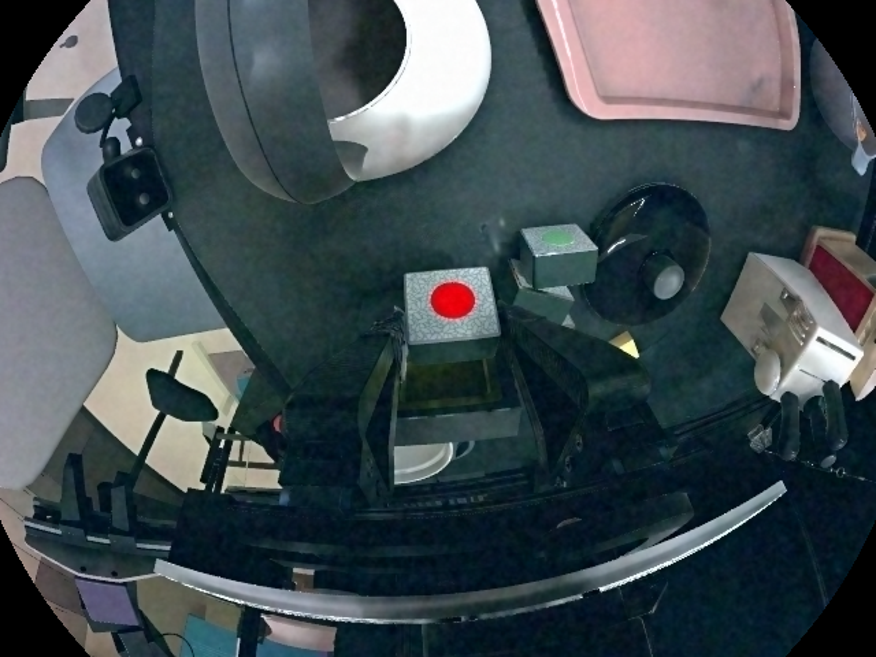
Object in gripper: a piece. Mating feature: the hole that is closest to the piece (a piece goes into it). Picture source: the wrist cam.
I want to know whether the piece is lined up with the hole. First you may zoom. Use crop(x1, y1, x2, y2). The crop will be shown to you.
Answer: crop(360, 240, 560, 440)
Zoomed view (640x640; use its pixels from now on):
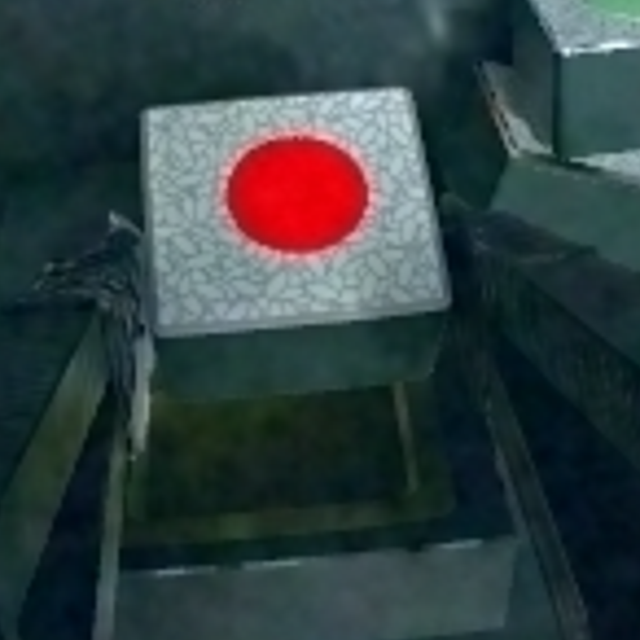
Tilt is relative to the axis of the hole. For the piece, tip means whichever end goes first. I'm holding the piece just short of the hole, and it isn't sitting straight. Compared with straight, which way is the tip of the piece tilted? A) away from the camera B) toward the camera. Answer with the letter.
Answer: A
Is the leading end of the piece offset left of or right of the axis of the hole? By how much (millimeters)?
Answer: Right, 4.5 mm
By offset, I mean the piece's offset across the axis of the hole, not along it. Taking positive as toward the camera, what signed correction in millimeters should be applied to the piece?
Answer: +11.1 mm
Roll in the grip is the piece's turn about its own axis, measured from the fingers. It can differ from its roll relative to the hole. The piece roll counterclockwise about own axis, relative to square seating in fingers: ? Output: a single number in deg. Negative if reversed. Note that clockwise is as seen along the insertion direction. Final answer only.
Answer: 1
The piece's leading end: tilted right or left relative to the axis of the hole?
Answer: Left
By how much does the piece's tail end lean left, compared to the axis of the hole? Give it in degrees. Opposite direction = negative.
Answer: -4
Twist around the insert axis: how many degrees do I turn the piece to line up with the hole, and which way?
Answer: 2°, clockwise
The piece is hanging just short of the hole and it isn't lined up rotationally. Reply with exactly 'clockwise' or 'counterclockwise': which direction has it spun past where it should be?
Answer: counterclockwise
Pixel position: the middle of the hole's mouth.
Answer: [269, 406]
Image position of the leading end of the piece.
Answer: [287, 285]
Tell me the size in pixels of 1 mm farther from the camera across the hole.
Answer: 4.9
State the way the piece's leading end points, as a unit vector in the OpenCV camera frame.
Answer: [0.01, 0.53, 0.85]
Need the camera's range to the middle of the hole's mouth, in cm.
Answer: 15.5 cm
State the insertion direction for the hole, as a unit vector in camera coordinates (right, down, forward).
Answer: [0.09, 0.77, 0.63]
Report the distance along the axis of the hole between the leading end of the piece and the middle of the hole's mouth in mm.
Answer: 13.5 mm
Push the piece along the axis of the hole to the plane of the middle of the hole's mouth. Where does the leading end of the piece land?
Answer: [293, 352]
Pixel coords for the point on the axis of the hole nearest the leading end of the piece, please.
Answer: [261, 339]
